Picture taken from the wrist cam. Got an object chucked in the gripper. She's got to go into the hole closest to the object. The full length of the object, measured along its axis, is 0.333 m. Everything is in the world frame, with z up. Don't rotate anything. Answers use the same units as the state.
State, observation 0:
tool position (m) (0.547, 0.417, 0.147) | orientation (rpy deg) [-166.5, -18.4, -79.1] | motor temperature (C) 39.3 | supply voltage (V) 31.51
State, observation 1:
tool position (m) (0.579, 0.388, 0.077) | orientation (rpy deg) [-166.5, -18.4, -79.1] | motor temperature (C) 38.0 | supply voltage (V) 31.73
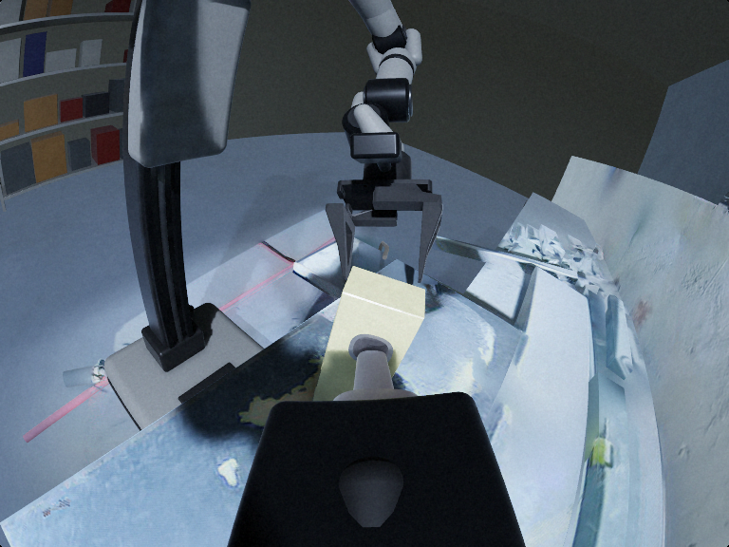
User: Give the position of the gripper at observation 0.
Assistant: (0.547, 0.417, 0.147)

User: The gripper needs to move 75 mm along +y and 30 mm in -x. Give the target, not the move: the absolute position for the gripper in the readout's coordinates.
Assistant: (0.549, 0.463, 0.077)
